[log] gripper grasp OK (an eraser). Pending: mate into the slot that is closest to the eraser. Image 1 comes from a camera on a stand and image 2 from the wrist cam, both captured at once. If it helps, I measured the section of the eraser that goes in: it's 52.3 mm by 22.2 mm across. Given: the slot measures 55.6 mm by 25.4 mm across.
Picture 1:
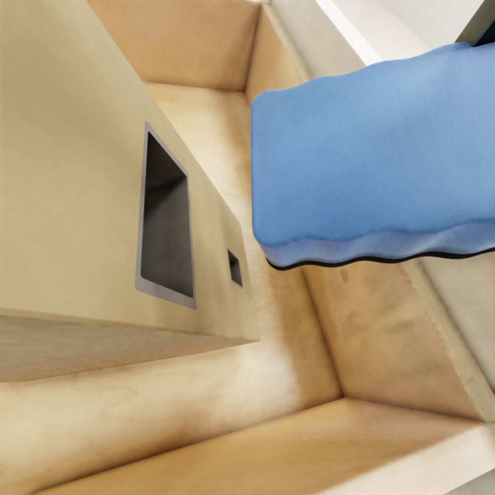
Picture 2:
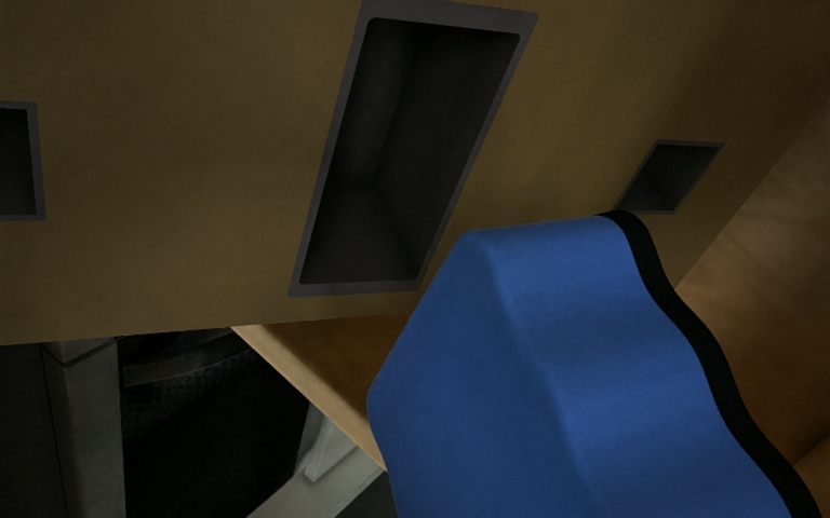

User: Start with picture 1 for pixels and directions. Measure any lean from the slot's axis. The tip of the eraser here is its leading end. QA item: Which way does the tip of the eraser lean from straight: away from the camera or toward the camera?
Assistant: The tip leans 5° away from the camera.

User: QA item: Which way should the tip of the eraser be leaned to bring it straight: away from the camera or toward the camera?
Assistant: The tip should be leaned 5° toward the camera.

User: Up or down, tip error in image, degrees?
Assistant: Up 10°
